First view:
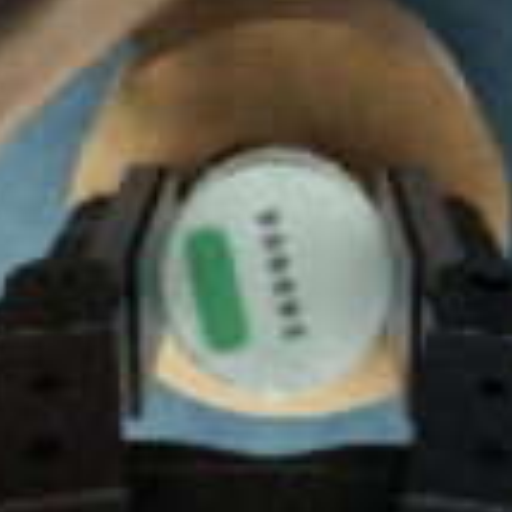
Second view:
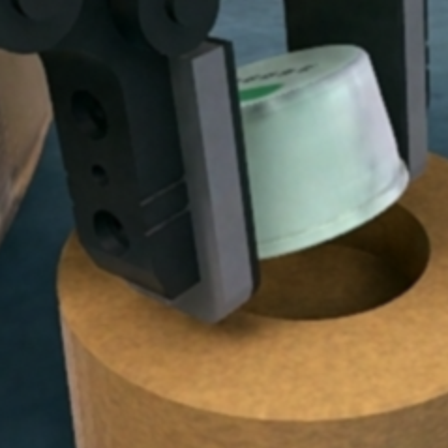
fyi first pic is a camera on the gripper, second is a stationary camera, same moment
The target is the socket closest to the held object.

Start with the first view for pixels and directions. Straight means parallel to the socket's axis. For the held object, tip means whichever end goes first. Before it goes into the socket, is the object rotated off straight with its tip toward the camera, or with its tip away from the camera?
It's rotated with its tip away from the camera.
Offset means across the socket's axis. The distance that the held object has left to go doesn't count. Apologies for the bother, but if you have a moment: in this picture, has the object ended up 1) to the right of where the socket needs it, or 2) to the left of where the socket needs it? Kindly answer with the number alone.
2
